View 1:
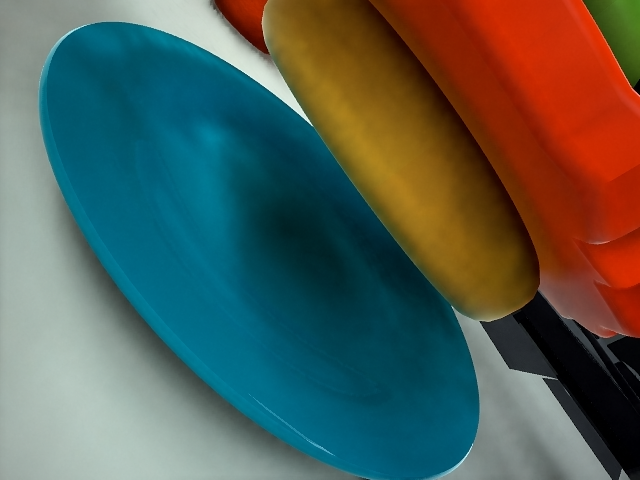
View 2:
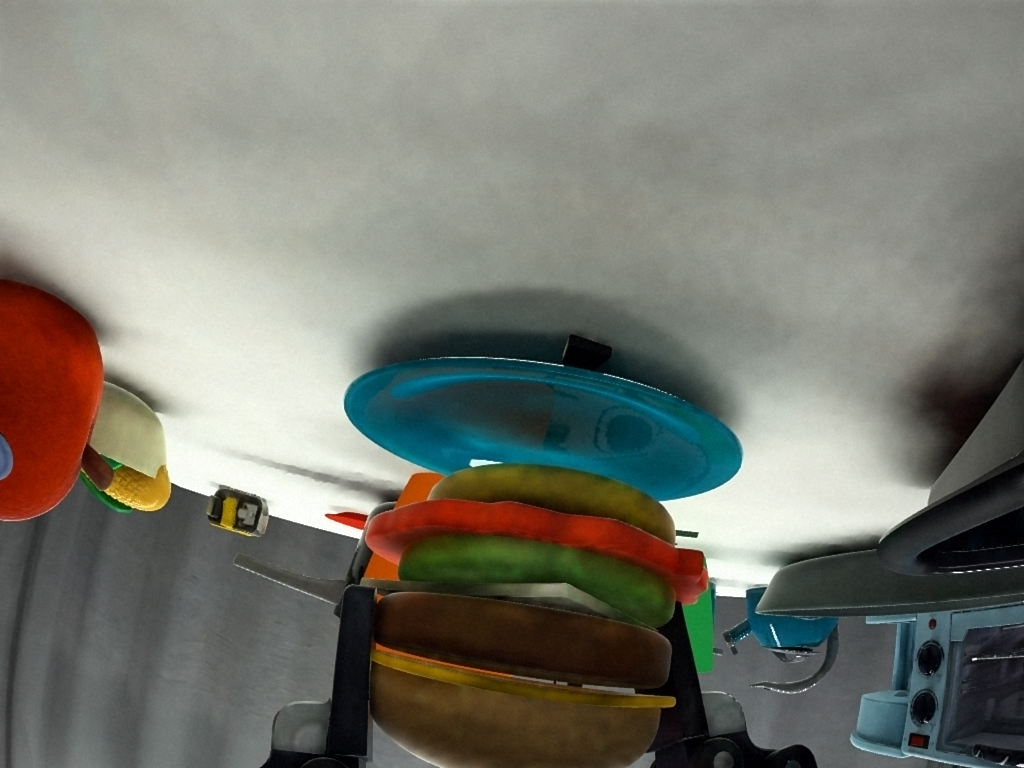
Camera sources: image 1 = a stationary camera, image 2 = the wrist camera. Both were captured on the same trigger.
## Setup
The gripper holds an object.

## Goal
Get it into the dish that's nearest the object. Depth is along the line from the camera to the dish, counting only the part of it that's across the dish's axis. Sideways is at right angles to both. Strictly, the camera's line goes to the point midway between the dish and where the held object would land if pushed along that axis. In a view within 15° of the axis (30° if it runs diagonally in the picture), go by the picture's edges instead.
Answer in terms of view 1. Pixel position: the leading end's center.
[369, 177]
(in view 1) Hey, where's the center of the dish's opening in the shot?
[327, 208]
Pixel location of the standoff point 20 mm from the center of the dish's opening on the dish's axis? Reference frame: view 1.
[399, 142]
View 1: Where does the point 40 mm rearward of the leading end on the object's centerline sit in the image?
[593, 16]
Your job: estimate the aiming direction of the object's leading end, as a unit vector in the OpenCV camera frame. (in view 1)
[-0.78, 0.54, 0.30]
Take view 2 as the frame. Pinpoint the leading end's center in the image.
[551, 510]
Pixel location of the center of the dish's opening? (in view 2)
[538, 456]
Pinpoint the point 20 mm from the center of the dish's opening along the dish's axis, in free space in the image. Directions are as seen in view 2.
[525, 535]
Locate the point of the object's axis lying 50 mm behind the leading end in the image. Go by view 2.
[517, 712]
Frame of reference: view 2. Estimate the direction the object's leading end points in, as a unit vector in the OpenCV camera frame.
[0.17, -0.82, 0.54]
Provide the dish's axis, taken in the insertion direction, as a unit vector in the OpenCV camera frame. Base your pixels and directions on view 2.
[0.17, -0.90, 0.40]
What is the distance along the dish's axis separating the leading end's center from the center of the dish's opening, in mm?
12.4 mm
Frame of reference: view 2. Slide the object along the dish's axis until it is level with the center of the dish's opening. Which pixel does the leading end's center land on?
[558, 463]
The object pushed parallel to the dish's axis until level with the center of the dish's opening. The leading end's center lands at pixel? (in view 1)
[323, 219]
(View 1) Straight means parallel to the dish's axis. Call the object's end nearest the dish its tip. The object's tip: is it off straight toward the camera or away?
Toward, by 6°.
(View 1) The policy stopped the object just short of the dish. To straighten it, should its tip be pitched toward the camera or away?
Its tip should be pitched away from the camera.
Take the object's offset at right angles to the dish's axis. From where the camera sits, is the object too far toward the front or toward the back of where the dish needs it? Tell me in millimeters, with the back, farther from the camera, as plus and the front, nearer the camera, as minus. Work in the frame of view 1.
-6.3 mm
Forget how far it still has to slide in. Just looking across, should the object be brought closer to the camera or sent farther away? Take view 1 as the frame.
farther away
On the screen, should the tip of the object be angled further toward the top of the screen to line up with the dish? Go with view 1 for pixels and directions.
No
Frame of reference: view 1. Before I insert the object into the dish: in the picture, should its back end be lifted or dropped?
Lifted
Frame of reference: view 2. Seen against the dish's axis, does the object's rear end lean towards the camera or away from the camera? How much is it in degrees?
towards, 9°
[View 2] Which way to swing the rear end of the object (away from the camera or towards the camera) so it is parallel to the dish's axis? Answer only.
away
